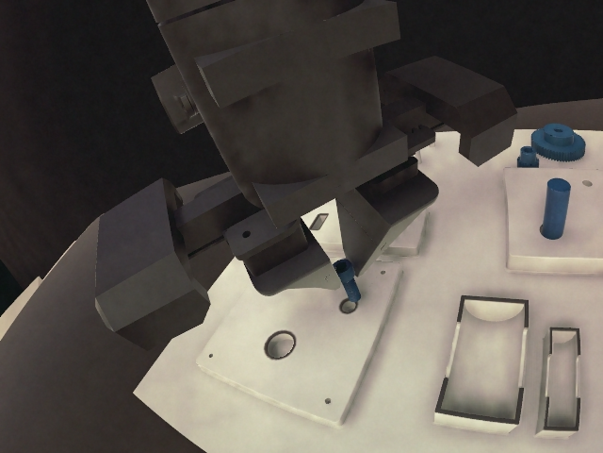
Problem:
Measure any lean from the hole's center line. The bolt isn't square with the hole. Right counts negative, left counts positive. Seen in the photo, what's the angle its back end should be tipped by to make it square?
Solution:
-2°
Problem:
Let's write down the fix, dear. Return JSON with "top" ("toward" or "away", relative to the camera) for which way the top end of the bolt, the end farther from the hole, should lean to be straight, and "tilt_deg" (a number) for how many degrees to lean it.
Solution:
{"top": "toward", "tilt_deg": 5}
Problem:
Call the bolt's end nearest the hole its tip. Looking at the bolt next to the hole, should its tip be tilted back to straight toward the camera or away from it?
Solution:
Its tip should be tilted back away from the camera.
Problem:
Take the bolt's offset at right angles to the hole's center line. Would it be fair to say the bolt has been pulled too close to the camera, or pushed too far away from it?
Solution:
pushed
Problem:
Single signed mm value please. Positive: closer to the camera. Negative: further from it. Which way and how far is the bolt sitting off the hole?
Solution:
-3.1
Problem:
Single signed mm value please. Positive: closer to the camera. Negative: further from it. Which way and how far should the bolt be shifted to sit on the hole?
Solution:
3.1
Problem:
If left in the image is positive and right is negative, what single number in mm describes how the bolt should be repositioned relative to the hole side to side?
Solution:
+5.6 mm
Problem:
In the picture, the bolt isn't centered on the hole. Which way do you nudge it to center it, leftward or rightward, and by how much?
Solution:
Leftward, 5.6 mm
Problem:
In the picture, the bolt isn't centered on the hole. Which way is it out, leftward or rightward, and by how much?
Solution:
Rightward, 5.6 mm
